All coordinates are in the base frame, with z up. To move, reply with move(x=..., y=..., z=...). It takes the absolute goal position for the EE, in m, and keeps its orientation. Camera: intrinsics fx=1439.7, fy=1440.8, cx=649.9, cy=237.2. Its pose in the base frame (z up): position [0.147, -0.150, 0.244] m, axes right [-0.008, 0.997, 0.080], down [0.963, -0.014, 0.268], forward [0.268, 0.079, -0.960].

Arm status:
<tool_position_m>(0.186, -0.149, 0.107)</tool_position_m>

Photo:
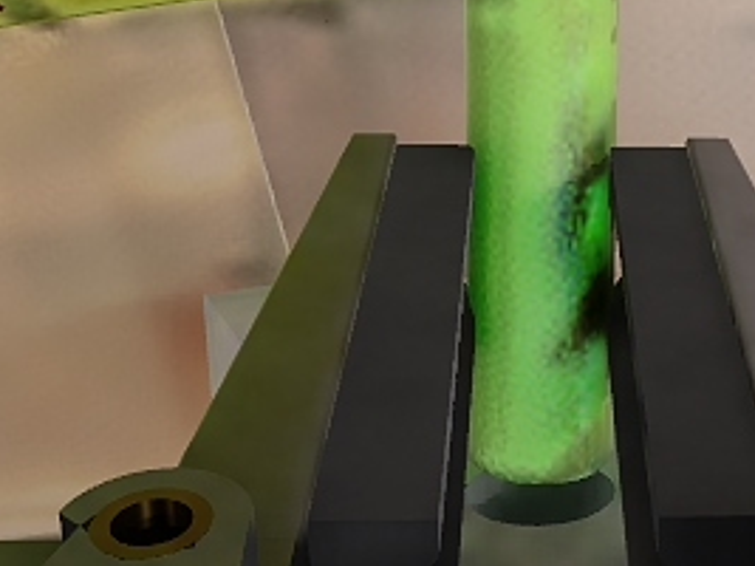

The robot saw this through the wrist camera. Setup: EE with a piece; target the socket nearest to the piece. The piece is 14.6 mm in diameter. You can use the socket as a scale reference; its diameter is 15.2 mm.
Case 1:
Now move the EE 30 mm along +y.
move(x=0.186, y=-0.119, z=0.107)
